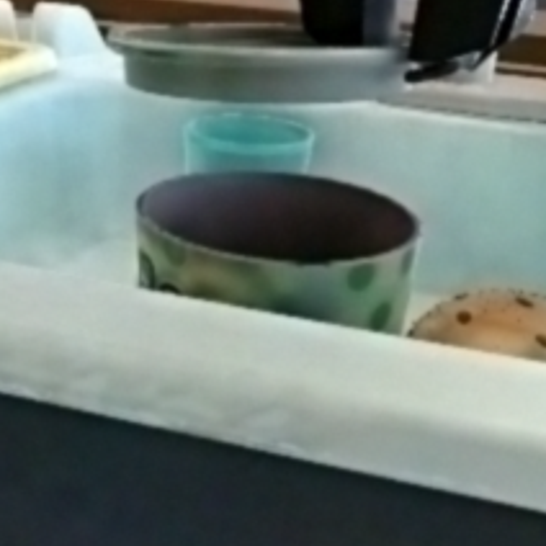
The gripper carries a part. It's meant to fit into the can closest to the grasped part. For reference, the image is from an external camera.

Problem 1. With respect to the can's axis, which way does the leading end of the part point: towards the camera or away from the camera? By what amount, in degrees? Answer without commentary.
towards, 3°

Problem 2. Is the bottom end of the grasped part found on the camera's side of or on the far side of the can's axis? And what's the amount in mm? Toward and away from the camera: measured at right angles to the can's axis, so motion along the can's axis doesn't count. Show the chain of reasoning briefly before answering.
Leading end at x=266, y=82, can at x=277, y=210
Gap along the axis ≈ 26.9 mm
Pushed straight in, it lands at x=255, y=207
Its miss has a component of 0.6 px away from the camera
Scale that way ≈ 1.46 px/mm
Offset = 0.6 / 1.46 = 0.4 mm
Answer: far side, 0.4 mm

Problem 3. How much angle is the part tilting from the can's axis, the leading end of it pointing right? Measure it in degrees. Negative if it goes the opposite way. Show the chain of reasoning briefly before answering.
Leading end at x=266, y=82
10 mm back along its center line: x=269, y=30
If it were straight, that would be at x=271, y=31
The difference has a component of 2.7 px left
At about 4.98 px/mm, that's 2.7 / 4.98 = 0.5 mm
Its top leans asin(0.5 / 10) = 3° that way, so its leading end points right
Answer: 3
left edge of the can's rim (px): x=144, y=198
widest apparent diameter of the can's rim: 272 px
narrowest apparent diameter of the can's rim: 88 px
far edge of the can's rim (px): x=280, y=172
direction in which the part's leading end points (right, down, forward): [-0.01, 0.90, 0.43]
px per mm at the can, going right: 4.5
